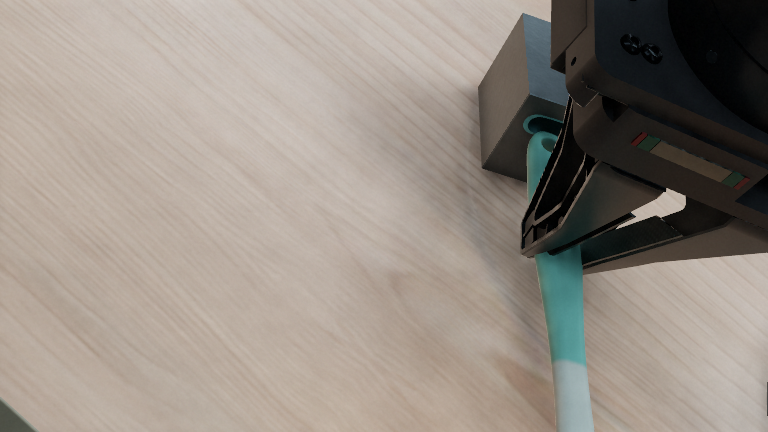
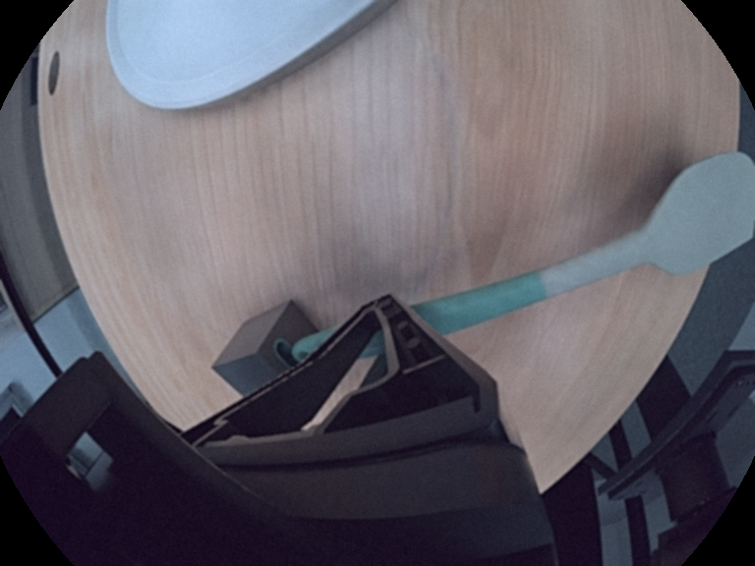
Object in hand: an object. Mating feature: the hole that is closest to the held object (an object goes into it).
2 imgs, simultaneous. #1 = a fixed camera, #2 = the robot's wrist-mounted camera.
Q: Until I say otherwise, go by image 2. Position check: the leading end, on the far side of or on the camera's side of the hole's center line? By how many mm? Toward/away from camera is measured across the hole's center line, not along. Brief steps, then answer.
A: Image 2: leading end at [296, 356], hole at [290, 357]
Image 1: leading end at [546, 135], hole at [552, 129]
Let g be the gap along the axis, d the offset away from image 2's camera, and s the offset downward in image 2
s ≈ 0.3 mm
In image 2 it looks 3.0 mm out along the axis: 0.68 g + 0.74 d = 3.0
In image 1 it looks -2.2 mm across the axis (right is positive): -0.93 d - 0.37 s = -2.2
Solving: g = 2.0 mm, d = 2.2 mm
Answer: 2.2 mm to the far side
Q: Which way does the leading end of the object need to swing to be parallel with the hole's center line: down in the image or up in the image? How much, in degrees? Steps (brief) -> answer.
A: Leading end at [296, 356]
50 mm back along its center line: [390, 331]
If it were straight, that would be at [390, 327]
The difference has a component of 3.7 px down in the image
At about 2.79 px/mm, that's 3.7 / 2.79 = 1.3 mm
Its tail end leans asin(1.3 / 50) = 1° that way, so its leading end points up in the image
Answer: 1 degree down
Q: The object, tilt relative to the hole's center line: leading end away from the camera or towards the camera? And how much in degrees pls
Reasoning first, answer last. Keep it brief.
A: If it were straight, the object would be seen about 44° from end-on
It's seen about 43° from end-on
Its tail end leans 44 - 43 = 1° towards the camera, so its leading end points away from the camera
Answer: 1 degree away
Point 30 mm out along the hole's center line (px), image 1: [558, 191]
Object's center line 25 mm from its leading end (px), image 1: [551, 184]
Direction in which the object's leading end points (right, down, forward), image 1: [0.02, -0.69, 0.73]
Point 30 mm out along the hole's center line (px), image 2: [340, 342]
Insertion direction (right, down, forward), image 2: [-0.83, 0.35, 0.44]
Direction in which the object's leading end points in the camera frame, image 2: [-0.83, 0.32, 0.45]
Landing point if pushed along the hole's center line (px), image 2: [293, 356]
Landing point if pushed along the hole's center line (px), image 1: [545, 131]
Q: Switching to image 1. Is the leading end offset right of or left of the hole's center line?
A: Left
